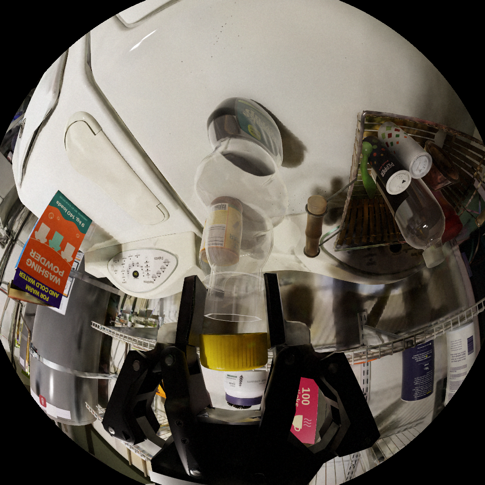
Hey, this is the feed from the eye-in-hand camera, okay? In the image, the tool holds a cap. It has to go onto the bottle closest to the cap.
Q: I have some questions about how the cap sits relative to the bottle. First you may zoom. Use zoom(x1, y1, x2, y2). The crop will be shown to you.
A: zoom(180, 260, 280, 360)
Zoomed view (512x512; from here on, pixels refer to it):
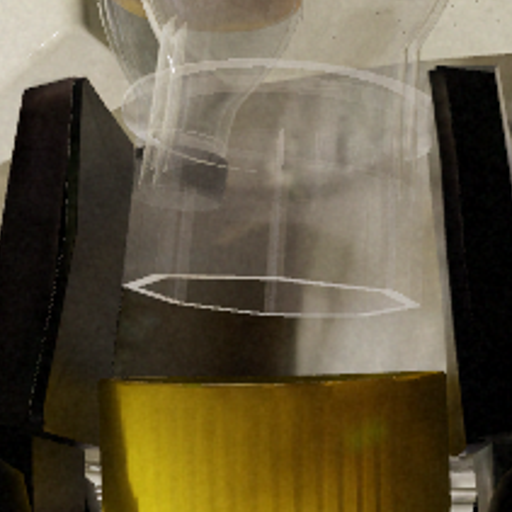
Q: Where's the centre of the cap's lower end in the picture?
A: (272, 379)
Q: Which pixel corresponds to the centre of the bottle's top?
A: (271, 300)
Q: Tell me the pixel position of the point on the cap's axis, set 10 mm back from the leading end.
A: (275, 474)
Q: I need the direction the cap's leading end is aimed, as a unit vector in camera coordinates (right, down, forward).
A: [-0.04, -0.88, 0.46]
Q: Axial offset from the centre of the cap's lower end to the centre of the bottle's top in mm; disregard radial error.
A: 7.7 mm
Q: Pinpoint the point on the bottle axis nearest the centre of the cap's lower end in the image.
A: (266, 377)
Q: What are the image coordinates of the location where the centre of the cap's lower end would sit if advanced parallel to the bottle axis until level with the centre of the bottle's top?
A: (276, 305)
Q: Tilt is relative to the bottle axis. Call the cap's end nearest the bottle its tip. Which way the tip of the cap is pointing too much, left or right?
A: It points too much to the left.
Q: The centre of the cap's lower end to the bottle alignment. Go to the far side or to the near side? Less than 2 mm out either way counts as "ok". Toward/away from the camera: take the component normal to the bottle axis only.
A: Near side
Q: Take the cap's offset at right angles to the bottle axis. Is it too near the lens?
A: No
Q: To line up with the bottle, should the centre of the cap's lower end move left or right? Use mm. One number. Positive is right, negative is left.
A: -0.5
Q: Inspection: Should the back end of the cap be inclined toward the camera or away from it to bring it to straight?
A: The back end should be inclined 3° toward the camera.
